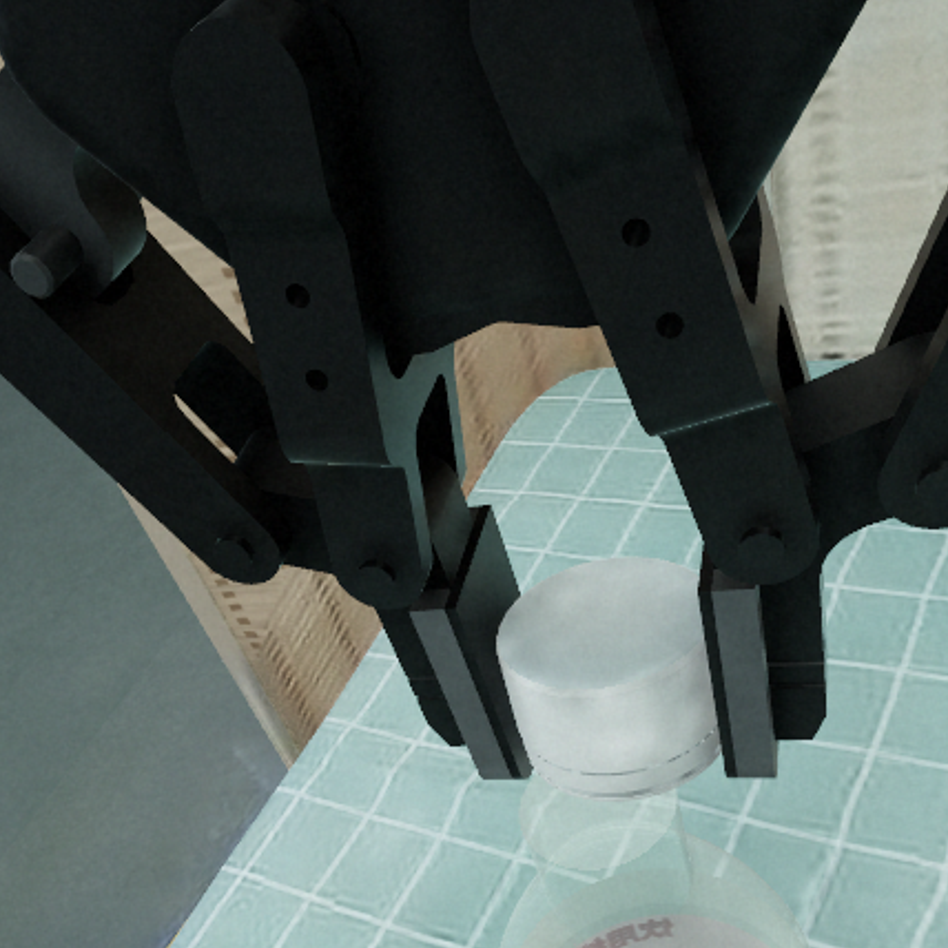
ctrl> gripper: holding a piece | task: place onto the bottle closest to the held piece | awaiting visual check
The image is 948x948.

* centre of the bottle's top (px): [596, 803]
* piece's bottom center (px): [627, 728]
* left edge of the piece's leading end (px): [527, 752]
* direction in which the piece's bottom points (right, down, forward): [0.26, 0.75, 0.61]
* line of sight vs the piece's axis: 48.6 deg
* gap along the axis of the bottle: 18.2 mm
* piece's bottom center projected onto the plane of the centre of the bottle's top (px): [645, 802]
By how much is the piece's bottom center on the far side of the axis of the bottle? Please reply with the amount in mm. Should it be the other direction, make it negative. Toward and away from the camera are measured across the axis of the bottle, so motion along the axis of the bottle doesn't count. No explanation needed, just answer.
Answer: -2.3
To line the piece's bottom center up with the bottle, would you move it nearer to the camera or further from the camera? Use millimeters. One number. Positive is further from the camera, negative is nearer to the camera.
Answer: 2.3
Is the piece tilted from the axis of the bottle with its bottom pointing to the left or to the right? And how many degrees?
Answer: left, 1.2 deg
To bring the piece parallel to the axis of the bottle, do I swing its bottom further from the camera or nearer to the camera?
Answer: further
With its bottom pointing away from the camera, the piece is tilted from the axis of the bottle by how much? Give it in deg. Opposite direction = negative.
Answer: -5.8
